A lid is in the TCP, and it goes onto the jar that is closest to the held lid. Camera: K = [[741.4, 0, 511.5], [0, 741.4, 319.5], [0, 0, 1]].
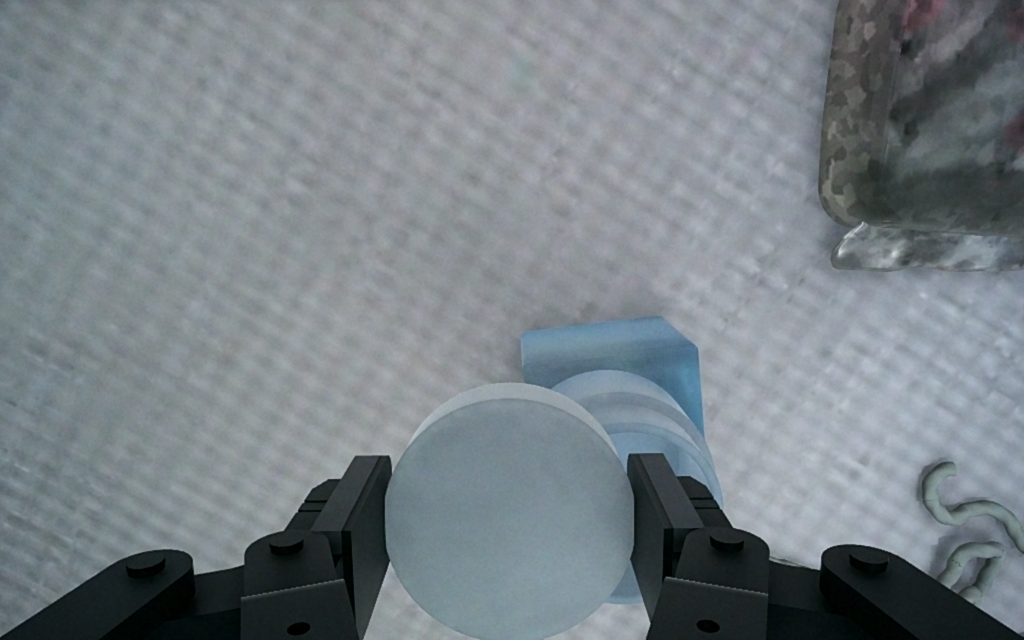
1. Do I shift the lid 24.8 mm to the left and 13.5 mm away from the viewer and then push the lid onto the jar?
Not yet. That move goes the wrong way. Swing the lid's rear end 4.4° away from the viewer, pivoting on its leading end. Move the lid 24.8 mm to the right and 13.5 mm away from the viewer. Then slide it straight on.

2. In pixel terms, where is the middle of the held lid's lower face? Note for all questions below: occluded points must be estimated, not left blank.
(510, 493)

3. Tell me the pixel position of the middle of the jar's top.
(627, 516)

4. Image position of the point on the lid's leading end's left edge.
(399, 514)

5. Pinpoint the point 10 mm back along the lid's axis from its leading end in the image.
(509, 509)

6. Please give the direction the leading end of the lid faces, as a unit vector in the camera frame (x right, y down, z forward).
[0.02, -0.11, 0.99]

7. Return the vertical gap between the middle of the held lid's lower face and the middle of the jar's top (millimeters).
5.5

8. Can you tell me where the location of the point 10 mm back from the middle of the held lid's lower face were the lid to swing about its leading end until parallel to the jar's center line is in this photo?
(511, 513)

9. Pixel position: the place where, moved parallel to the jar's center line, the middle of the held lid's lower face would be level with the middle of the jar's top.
(510, 483)
